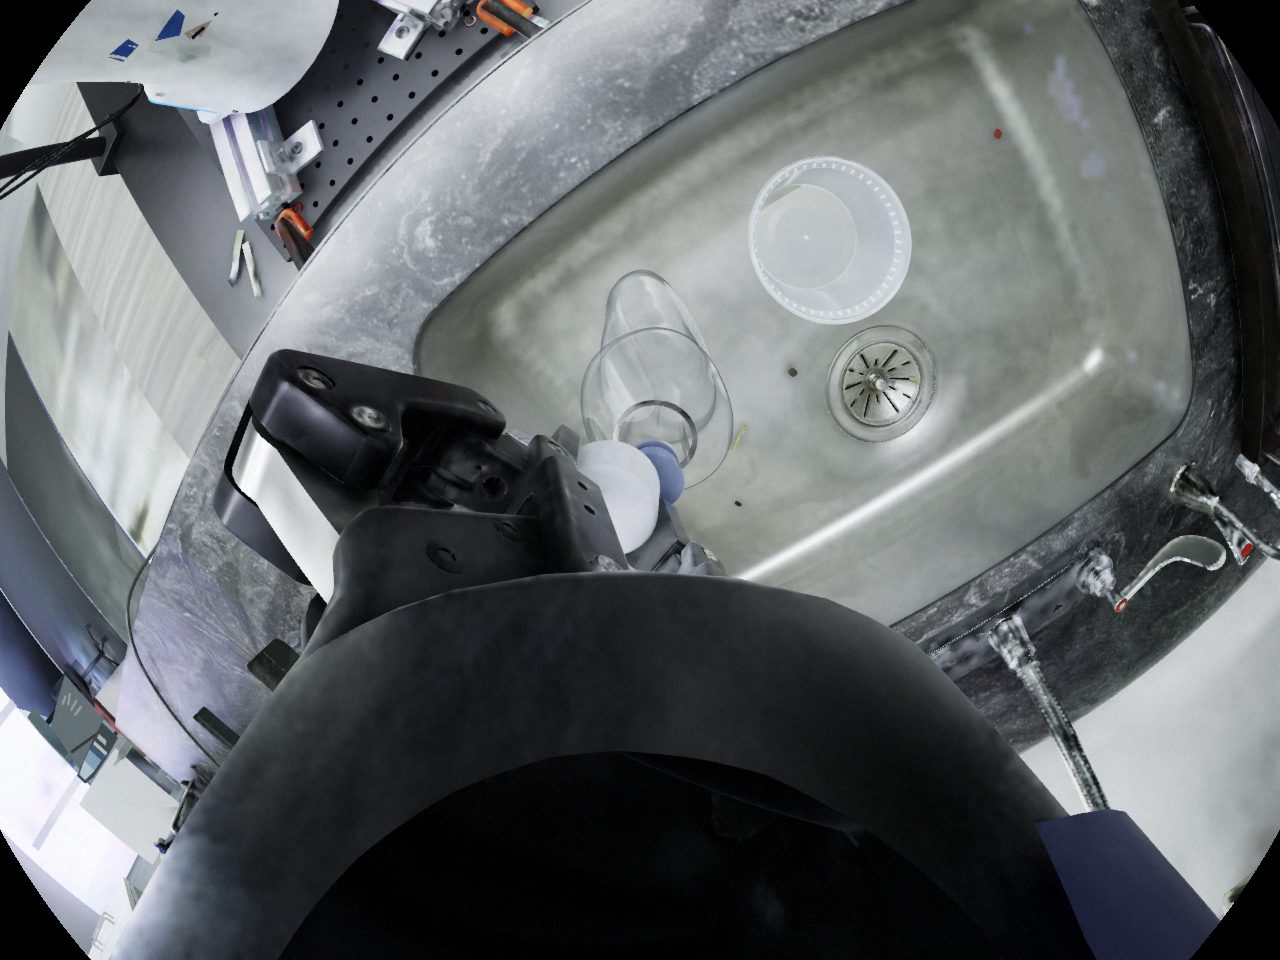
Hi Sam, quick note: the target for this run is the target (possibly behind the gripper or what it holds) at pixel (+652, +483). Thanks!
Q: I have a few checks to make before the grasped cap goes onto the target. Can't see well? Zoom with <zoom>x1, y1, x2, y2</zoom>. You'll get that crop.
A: <zoom>490, 380, 710, 600</zoom>
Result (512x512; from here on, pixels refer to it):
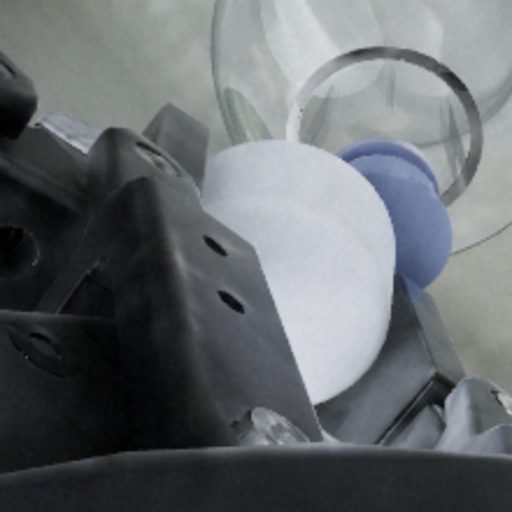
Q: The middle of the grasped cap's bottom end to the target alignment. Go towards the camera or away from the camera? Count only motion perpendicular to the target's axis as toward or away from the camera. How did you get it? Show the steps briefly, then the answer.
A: Leading end at (278, 246), target at (377, 239)
Gap along the axis ≈ 1.0 mm
Pushed straight on, it lands at (279, 243)
Its miss has a component of 17.7 px away from the camera
Scale that way ≈ 6.35 px/mm
Offset = 17.7 / 6.35 = 2.8 mm
=> towards
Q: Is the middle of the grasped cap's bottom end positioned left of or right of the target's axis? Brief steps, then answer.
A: Leading end at (278, 246), target at (377, 239)
Gap along the axis ≈ 1.0 mm
Pushed straight on, it lands at (279, 243)
Its miss has a component of 96.3 px left
Scale that way ≈ 7.29 px/mm
Offset = 96.3 / 7.29 = 13.2 mm
=> left
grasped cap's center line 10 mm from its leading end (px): (270, 282)
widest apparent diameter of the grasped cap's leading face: 232 px
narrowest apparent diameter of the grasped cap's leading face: 203 px
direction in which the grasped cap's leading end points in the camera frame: [0.06, -0.46, 0.89]
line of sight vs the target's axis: 29°
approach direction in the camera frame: [0.06, -0.48, 0.88]
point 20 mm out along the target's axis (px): (371, 319)
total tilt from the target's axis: 1°
